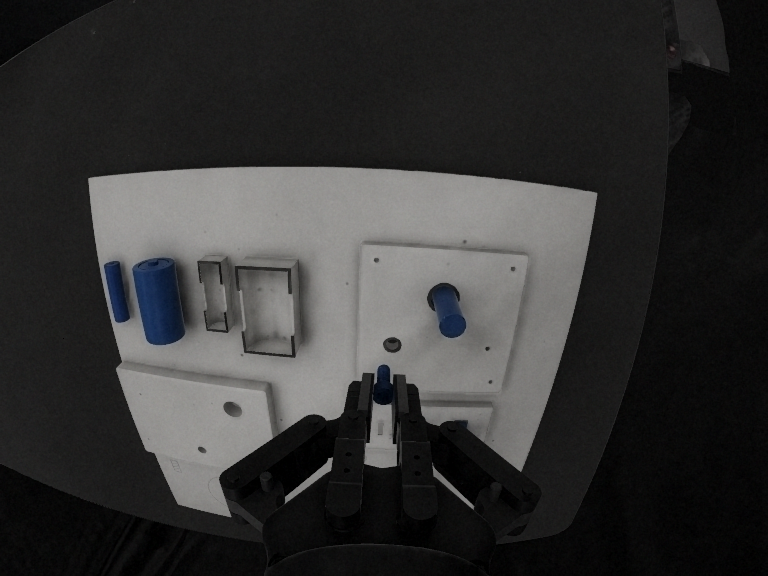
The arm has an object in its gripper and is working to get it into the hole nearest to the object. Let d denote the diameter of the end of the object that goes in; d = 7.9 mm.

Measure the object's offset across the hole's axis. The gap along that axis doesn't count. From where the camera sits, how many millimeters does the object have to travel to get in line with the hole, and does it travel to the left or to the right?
5.1 mm, to the right
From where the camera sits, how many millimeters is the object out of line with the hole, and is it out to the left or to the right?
5.1 mm, to the left
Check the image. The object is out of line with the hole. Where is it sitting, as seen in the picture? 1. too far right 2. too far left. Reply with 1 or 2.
2
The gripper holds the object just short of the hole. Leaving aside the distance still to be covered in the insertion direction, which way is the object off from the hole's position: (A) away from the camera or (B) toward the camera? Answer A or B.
B
